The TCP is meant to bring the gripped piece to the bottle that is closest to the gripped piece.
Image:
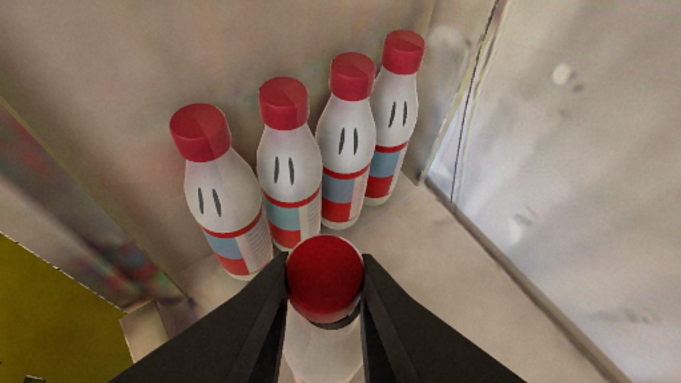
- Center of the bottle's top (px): (331, 296)
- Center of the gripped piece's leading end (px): (324, 283)
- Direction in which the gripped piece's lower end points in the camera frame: [-0.05, 0.49, 0.87]
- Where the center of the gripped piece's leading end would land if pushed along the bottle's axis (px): (324, 285)
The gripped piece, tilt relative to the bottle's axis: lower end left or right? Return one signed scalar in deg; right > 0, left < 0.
0
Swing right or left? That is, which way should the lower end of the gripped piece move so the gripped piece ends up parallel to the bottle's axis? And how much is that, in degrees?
0°
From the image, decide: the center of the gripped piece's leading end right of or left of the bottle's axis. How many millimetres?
2.6 mm left
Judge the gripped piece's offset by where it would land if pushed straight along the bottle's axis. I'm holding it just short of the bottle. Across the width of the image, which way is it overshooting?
To the left.
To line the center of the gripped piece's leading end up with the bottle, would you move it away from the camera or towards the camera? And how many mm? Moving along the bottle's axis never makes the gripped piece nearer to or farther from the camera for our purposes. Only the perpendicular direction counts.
3.6 mm towards
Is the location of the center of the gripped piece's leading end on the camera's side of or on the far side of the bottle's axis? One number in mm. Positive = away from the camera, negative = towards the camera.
3.6
